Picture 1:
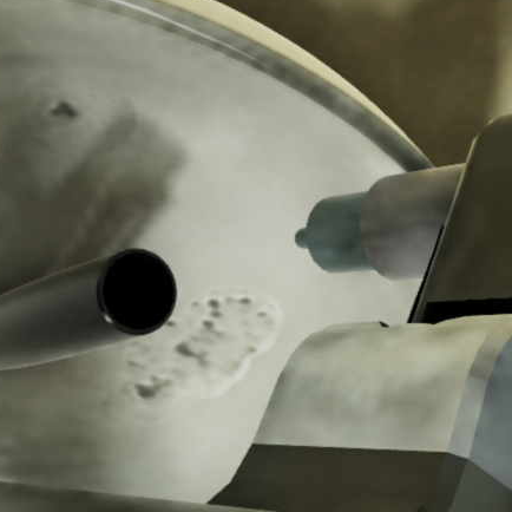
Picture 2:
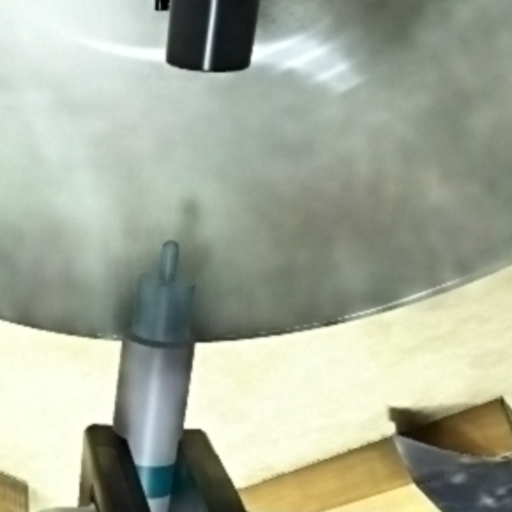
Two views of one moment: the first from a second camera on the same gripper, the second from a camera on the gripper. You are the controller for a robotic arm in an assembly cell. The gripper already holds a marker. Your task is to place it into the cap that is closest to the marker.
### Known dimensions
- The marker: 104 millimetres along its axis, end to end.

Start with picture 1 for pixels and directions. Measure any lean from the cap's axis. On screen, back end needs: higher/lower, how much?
Higher, 8°

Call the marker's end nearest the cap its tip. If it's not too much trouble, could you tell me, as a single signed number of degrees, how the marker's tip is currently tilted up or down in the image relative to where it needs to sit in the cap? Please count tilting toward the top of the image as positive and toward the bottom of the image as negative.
+8°

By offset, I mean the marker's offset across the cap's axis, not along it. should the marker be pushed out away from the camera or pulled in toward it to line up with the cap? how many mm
pulled in toward the camera, 3.0 mm

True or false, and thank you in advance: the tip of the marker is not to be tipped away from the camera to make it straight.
True
